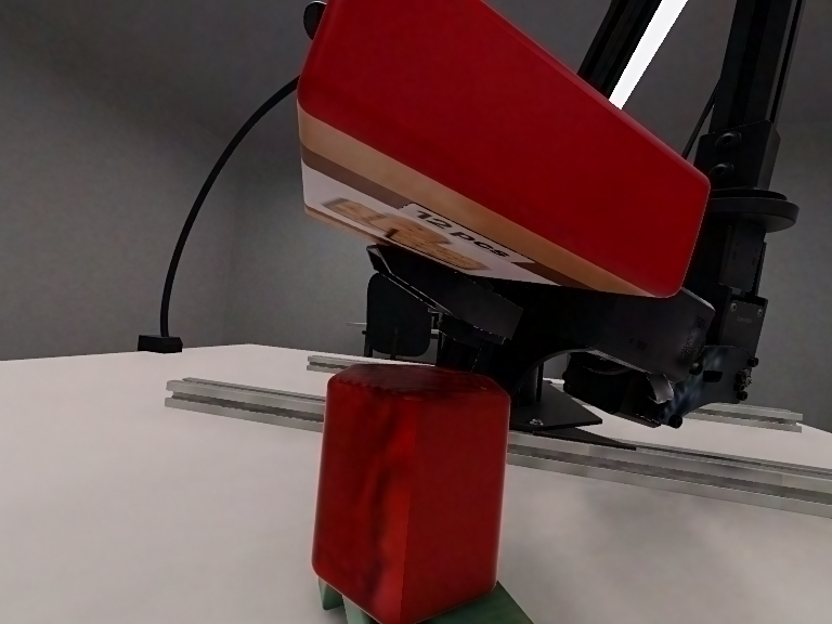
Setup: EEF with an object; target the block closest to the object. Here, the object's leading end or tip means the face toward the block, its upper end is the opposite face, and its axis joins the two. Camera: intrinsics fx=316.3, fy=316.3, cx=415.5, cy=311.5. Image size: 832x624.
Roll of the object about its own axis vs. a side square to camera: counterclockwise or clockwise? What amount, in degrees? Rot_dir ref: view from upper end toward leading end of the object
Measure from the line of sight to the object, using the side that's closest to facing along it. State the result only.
16.5 deg counterclockwise

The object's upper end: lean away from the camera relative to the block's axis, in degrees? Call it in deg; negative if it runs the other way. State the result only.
-4.3

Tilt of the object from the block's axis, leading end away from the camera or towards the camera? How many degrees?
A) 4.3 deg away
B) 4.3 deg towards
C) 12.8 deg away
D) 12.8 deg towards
A

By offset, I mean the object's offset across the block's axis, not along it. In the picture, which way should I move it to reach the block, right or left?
right

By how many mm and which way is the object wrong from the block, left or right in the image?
2.8 mm left

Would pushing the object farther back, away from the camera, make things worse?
No

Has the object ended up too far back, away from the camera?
No

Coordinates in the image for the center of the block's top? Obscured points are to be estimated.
x=418, y=375

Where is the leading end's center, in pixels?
x=417, y=241

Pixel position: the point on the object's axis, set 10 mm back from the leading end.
x=434, y=197

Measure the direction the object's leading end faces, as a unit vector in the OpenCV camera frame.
[-0.35, 0.93, 0.05]

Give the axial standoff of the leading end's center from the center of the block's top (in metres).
0.0300

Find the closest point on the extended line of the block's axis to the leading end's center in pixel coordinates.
x=428, y=252

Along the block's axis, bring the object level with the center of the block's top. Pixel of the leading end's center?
x=405, y=382

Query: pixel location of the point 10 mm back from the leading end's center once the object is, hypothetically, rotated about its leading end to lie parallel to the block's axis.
x=421, y=195
